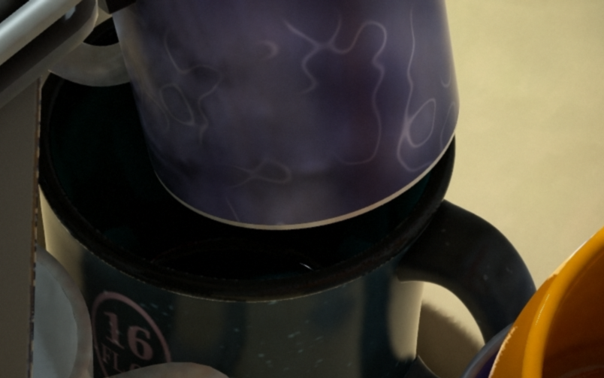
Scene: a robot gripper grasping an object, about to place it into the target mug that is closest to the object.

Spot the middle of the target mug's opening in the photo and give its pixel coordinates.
(245, 131)
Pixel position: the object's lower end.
(303, 124)
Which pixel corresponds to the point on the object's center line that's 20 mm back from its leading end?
(290, 59)
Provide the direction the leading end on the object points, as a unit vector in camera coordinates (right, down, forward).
[0.15, 0.73, 0.66]
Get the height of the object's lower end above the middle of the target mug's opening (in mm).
10.2
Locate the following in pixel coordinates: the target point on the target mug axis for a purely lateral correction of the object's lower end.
(246, 101)
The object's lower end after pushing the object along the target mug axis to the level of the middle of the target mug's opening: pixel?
(302, 154)
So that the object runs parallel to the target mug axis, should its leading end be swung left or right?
left
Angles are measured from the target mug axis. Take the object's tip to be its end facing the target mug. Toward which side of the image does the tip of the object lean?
Right
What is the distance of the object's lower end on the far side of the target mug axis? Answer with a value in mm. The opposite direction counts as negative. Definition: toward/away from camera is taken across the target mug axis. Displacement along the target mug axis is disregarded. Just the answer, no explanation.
-6.6
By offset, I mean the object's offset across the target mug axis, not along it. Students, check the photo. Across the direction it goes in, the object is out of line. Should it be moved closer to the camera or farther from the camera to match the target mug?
Farther
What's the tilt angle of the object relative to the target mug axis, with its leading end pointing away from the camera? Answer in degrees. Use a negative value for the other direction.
-6
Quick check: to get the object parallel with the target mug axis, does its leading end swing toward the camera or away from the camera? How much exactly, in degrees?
6° away
